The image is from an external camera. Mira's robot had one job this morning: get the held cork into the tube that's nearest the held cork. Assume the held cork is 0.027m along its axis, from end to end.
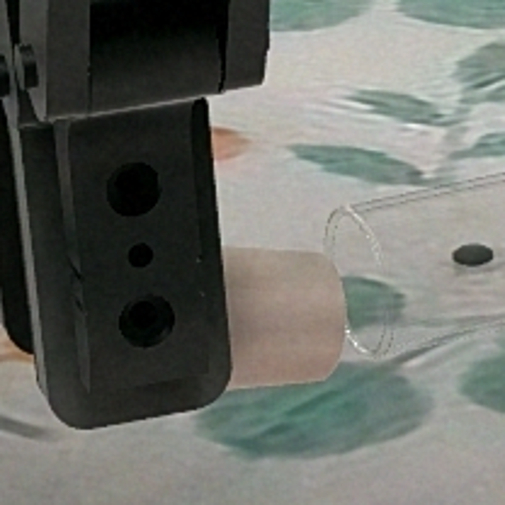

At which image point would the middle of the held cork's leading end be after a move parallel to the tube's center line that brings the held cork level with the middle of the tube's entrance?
(374, 304)
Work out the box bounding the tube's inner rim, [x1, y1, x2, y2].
[326, 216, 382, 351]
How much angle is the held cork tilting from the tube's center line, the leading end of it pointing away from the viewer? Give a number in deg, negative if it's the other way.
5
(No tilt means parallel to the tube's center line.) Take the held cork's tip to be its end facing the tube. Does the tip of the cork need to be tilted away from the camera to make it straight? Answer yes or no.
no
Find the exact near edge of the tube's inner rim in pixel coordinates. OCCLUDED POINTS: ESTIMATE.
(378, 278)
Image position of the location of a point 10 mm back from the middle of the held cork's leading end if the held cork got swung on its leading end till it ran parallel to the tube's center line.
(245, 333)
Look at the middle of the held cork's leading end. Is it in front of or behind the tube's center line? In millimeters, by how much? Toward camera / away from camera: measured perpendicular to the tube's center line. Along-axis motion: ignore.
In front, 5 mm
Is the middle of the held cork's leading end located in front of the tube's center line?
Yes
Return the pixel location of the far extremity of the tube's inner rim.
(330, 289)
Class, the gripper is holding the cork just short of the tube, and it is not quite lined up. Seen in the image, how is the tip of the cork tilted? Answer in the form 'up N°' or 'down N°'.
down 11°
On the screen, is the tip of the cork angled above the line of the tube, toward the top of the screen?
No
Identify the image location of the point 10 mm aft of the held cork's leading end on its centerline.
(246, 317)
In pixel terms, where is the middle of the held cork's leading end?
(321, 316)
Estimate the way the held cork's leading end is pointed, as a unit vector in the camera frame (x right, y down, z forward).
[0.90, 0.01, 0.43]
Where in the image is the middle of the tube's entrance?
(354, 283)
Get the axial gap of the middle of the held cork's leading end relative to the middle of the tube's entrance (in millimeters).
7 mm
